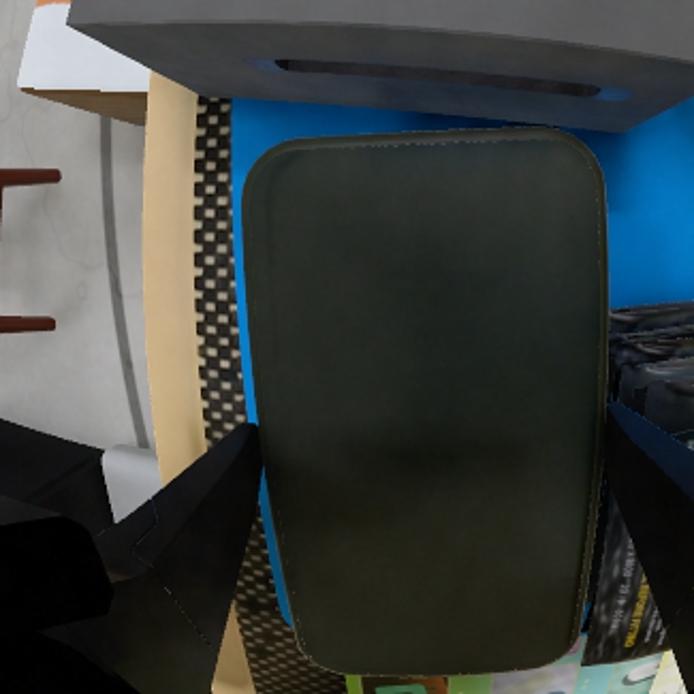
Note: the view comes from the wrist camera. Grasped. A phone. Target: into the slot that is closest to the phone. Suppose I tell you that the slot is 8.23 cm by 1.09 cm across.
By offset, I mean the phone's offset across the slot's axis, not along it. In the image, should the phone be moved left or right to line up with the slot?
Right
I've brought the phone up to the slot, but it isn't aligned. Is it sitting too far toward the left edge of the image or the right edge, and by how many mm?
The left edge, 2.4 mm
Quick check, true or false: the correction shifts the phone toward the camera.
False
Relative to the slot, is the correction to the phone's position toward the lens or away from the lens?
Away from the lens
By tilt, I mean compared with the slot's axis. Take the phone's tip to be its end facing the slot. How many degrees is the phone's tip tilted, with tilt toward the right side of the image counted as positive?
-8°
